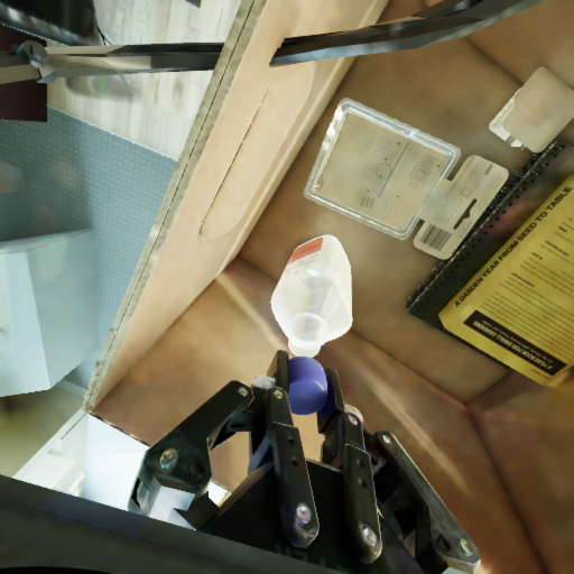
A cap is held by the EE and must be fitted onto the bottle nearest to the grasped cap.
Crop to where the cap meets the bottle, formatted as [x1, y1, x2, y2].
[250, 300, 370, 420]
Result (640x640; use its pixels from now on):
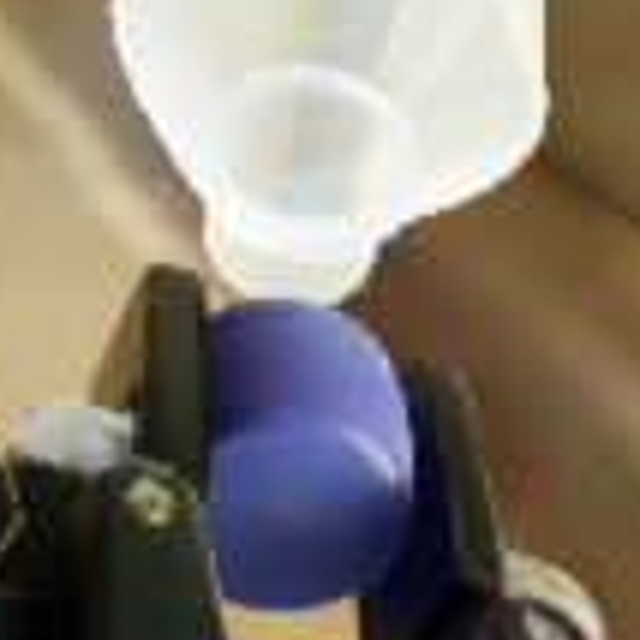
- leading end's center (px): (274,392)
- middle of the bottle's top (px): (289,242)
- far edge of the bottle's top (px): (276,309)
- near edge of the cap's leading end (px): (293,293)
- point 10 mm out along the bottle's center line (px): (279,287)
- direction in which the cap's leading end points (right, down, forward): [0.01, -0.39, 0.92]
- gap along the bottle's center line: 2.66 cm
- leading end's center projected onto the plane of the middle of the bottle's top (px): (300,260)
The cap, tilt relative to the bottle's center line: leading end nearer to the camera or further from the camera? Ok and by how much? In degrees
further, 4°
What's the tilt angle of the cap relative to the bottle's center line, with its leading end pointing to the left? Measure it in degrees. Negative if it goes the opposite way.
9
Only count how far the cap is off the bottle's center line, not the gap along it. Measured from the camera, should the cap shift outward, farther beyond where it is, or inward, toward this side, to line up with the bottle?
Inward
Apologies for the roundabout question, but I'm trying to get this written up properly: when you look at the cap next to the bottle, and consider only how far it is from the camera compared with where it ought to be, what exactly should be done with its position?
Move it closer to the camera
